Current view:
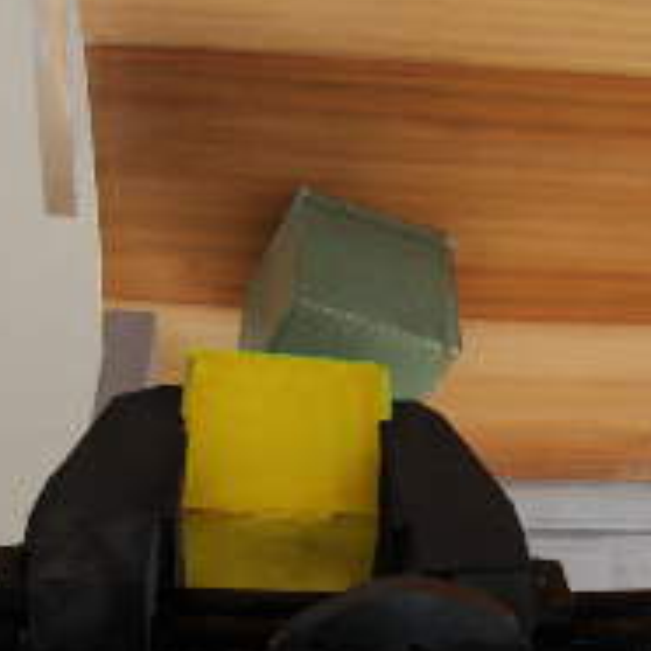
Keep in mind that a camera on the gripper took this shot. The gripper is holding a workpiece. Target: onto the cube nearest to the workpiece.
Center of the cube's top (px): [344, 383]
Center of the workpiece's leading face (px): [277, 416]
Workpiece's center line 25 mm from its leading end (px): [275, 554]
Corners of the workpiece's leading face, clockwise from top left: [187, 341], [390, 359], [358, 481], [174, 466]
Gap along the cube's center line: 22 mm
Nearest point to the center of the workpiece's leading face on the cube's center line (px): [344, 484]
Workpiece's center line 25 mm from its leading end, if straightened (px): [271, 553]

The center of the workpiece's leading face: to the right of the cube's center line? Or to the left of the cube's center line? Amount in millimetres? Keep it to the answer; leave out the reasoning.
Left, 10 mm

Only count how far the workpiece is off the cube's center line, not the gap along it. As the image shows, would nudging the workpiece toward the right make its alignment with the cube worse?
No

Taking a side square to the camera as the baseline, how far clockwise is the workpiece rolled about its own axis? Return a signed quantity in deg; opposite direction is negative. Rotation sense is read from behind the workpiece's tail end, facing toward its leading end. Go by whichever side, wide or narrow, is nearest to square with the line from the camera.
+6.0

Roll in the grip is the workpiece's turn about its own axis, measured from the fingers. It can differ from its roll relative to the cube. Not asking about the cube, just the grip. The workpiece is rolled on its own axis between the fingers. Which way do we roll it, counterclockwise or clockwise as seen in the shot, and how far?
Counterclockwise, 5.1°

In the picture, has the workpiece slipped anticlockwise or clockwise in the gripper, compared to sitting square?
clockwise

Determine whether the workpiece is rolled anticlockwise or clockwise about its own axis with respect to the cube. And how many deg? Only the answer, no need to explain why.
Anticlockwise, 15.6 degrees

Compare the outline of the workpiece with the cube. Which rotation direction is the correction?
Clockwise

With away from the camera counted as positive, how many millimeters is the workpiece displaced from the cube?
-16 mm
